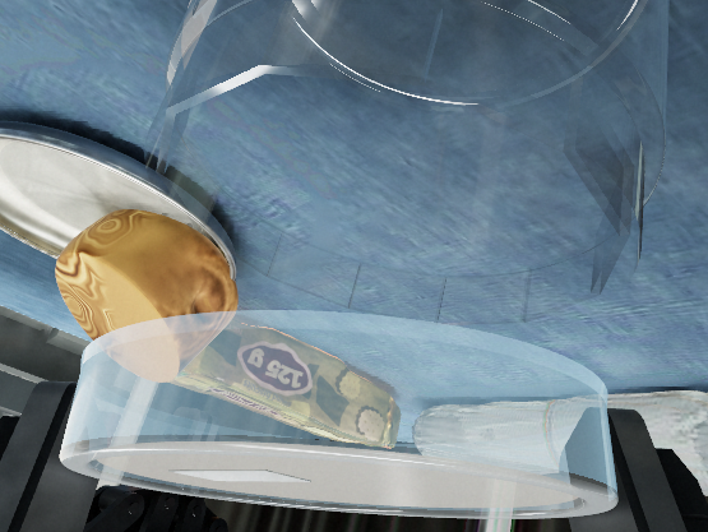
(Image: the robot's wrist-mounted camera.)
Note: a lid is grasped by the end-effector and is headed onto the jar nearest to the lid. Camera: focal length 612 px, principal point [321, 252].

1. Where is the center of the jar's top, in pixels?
[372, 233]
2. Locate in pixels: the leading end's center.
[338, 399]
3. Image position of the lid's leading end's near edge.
[361, 313]
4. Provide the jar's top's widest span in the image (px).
476 px
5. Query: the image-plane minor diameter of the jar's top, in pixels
234 px
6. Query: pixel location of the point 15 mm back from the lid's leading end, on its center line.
[332, 494]
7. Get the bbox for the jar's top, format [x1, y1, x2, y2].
[156, 69, 625, 325]
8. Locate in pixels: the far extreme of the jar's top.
[354, 310]
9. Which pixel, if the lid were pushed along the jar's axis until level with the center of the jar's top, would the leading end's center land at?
[371, 268]
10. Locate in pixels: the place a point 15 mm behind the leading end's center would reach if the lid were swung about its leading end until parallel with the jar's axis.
[315, 491]
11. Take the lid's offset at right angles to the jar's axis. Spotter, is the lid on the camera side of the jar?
No
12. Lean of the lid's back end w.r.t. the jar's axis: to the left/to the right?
right
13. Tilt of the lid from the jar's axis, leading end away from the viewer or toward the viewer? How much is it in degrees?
away, 1 deg
